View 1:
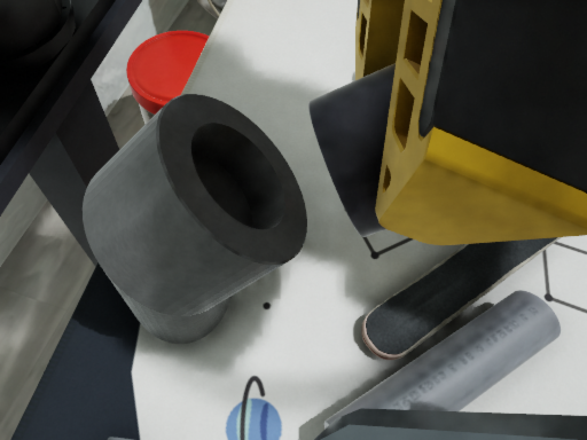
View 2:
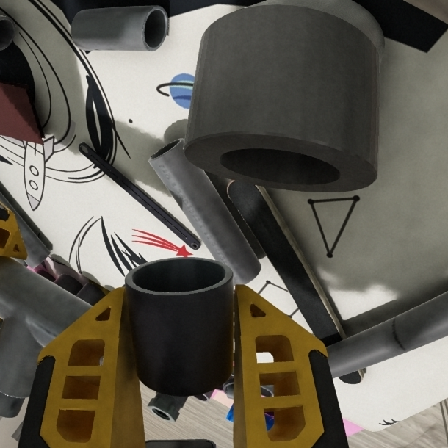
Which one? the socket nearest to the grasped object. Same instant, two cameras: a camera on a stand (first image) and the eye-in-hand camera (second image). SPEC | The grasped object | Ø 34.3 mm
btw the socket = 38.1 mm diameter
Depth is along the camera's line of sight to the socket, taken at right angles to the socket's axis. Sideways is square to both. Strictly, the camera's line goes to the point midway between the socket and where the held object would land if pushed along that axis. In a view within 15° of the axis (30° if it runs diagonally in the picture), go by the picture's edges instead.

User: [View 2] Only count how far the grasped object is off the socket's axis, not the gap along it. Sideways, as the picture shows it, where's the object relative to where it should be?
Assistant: Too far left
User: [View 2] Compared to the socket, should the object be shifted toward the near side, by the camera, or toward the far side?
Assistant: Toward the near side, 3.1 mm.
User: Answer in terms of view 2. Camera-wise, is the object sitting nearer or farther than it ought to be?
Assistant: farther
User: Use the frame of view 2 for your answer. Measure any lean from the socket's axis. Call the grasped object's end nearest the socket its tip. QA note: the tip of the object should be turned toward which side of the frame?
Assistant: Right
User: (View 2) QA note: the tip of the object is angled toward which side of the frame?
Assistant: Left
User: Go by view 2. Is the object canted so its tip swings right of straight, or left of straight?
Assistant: Left
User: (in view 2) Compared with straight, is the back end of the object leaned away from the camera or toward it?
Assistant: Away from the camera
